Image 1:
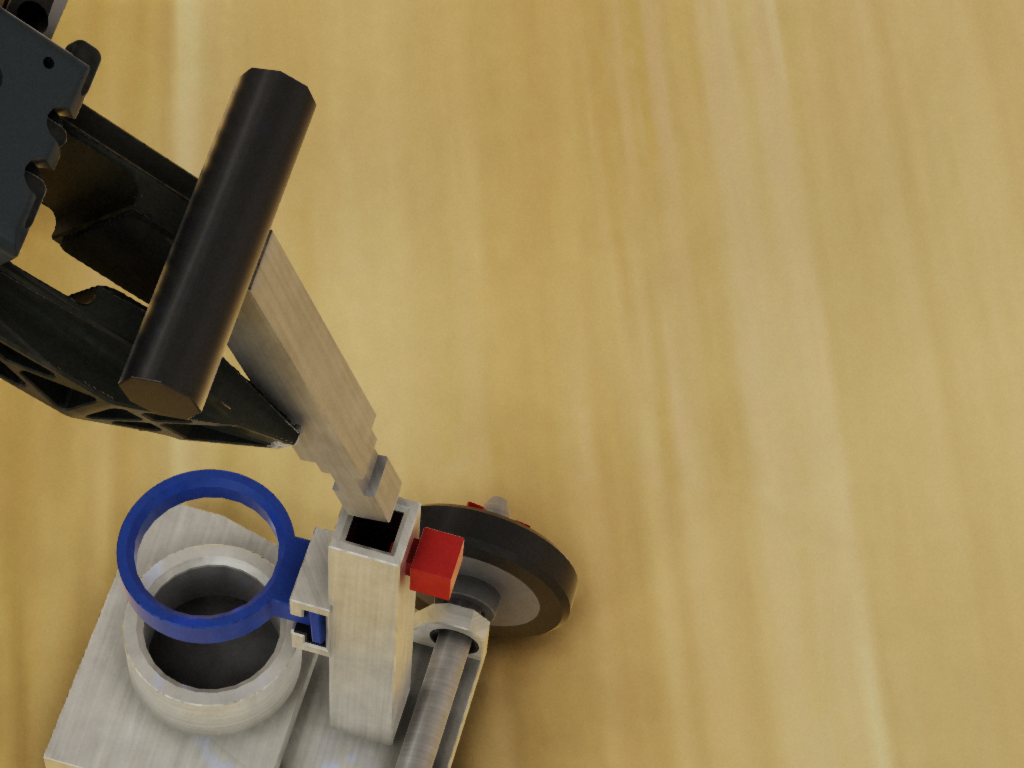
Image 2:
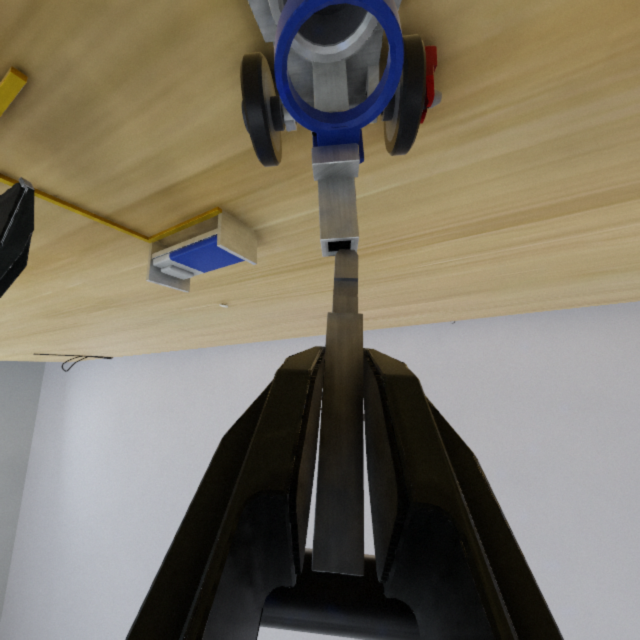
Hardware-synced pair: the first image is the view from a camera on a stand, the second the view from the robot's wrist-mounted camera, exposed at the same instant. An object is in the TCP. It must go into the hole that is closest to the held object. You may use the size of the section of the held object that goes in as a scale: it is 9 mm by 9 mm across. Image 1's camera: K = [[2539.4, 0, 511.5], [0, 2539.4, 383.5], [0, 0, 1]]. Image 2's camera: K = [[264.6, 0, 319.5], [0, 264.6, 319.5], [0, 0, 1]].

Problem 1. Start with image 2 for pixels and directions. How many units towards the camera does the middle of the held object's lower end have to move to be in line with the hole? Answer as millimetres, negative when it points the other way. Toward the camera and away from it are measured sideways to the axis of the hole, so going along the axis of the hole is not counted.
0

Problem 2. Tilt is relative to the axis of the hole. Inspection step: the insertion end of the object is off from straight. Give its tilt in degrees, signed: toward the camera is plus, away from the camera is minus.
-15°

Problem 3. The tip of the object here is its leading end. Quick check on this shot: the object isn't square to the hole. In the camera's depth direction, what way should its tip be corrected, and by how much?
Toward the camera, 15°

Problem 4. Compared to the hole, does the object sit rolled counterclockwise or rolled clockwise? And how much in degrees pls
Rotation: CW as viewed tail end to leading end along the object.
clockwise, 1°

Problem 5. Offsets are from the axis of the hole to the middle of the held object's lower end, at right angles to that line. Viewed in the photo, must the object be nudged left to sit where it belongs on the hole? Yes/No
Yes

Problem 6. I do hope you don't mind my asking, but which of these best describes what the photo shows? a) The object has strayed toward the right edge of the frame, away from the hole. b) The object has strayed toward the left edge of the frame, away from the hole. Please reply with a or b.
a
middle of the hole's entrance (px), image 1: [374, 524]
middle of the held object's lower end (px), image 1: [379, 506]
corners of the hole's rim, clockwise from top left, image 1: [357, 495], [406, 509], [391, 553], [342, 539]
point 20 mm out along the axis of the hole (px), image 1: [376, 477]
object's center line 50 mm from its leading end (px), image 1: [309, 388]
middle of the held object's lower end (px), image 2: [346, 254]
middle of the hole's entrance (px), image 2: [339, 247]
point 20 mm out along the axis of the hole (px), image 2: [342, 294]
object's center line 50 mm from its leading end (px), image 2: [342, 374]
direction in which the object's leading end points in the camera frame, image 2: [0.07, -0.89, 0.45]
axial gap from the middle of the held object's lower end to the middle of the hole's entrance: 3 mm
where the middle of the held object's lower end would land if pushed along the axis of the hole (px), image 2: [346, 247]
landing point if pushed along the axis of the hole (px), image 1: [379, 513]
